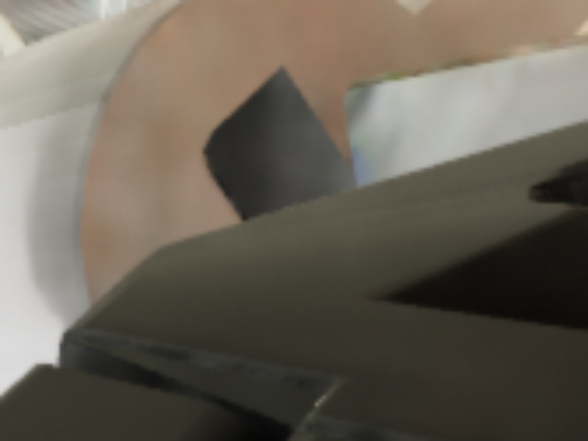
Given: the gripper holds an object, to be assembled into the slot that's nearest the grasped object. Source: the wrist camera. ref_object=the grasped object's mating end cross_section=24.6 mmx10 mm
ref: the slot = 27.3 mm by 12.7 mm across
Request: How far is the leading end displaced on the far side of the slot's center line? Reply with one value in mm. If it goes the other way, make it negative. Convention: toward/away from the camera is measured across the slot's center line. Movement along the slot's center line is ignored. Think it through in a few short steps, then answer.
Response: Leading end at (399, 209), slot at (316, 221)
Gap along the axis ≈ 12.2 mm
Pushed straight in, it lands at (320, 221)
Its miss has a component of 3.7 px away from the camera
Scale that way ≈ 8.72 px/mm
Offset = 3.7 / 8.72 = 0.4 mm
So: +0.4
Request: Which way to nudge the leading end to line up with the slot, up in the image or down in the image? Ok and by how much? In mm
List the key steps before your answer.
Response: Leading end at (399, 209), slot at (316, 221)
Gap along the axis ≈ 12.2 mm
Pushed straight in, it lands at (320, 221)
Its miss has a component of 1.2 px down in the image
Scale that way ≈ 10.78 px/mm
Offset = 1.2 / 10.78 = 0.1 mm
So: 0.1 mm up
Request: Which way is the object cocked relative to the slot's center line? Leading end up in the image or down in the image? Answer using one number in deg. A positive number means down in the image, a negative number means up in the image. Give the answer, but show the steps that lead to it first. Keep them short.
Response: Leading end at (399, 209)
10 mm back along its center line: (481, 198)
If it were straight, that would be at (471, 197)
The difference has a component of 2.5 px down in the image
At about 11.8 px/mm, that's 2.5 / 11.8 = 0.2 mm
Its tail end leans asin(0.2 / 10) = 1° that way, so its leading end points up in the image
So: -1
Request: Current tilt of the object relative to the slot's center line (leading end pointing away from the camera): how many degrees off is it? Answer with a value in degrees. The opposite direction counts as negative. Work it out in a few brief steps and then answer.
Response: Leading end at (399, 209)
10 mm back along its center line: (481, 198)
If it were straight, that would be at (471, 197)
The difference has a component of 10.5 px away from the camera
At about 8.78 px/mm, that's 10.5 / 8.78 = 1.2 mm
Its tail end leans asin(1.2 / 10) = 7° that way, so its leading end points towards the camera
So: -7
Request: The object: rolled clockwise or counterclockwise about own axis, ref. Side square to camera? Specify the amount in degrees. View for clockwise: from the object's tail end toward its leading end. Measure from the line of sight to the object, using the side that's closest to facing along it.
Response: 6° counterclockwise
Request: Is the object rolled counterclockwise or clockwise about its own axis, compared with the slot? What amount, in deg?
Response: 27° clockwise
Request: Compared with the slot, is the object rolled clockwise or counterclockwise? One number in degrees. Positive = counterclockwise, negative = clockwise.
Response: -27
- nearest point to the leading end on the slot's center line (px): (396, 208)
